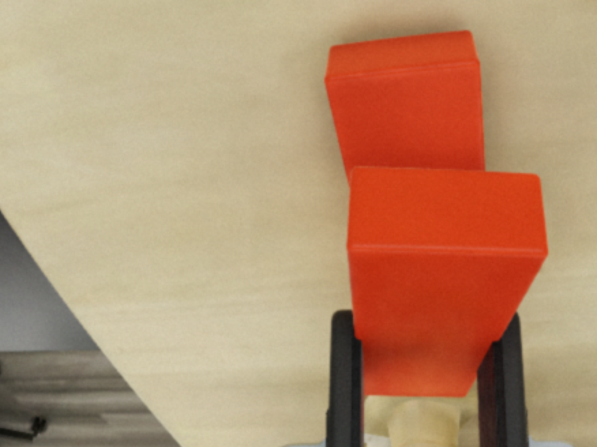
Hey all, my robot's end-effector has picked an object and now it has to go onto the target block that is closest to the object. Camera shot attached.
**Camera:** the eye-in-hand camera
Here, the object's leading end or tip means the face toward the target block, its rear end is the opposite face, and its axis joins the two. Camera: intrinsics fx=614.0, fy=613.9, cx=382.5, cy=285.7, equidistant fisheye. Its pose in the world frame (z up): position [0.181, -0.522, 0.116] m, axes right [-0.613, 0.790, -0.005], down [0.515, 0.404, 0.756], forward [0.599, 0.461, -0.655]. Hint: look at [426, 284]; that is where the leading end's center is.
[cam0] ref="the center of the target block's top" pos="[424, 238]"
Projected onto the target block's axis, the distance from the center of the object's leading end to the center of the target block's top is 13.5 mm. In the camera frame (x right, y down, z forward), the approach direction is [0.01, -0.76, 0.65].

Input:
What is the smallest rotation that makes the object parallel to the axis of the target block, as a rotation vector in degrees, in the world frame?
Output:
[10, -14, 0]
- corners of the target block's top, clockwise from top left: [320, 77], [482, 59], [490, 344], [386, 353]
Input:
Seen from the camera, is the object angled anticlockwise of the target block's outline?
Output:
No
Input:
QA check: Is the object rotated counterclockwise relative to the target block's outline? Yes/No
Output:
No
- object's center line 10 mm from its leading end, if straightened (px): [427, 320]
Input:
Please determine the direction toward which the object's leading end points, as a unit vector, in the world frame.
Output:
[-0.25, -0.17, -0.95]
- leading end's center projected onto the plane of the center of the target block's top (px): [423, 239]
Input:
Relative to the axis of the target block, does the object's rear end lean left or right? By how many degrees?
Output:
left, 2.7°
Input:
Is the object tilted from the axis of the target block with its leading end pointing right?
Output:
yes
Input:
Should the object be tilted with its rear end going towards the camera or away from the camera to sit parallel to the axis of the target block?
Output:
towards
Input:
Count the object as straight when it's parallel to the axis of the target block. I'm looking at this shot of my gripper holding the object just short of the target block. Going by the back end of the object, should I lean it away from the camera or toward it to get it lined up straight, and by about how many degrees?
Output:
Toward the camera, 17.2°
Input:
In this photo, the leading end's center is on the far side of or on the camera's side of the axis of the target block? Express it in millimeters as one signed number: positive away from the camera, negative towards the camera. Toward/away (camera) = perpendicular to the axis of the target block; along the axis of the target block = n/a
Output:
+0.5
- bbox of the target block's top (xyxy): [320, 59, 490, 353]
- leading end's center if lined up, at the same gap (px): [426, 282]
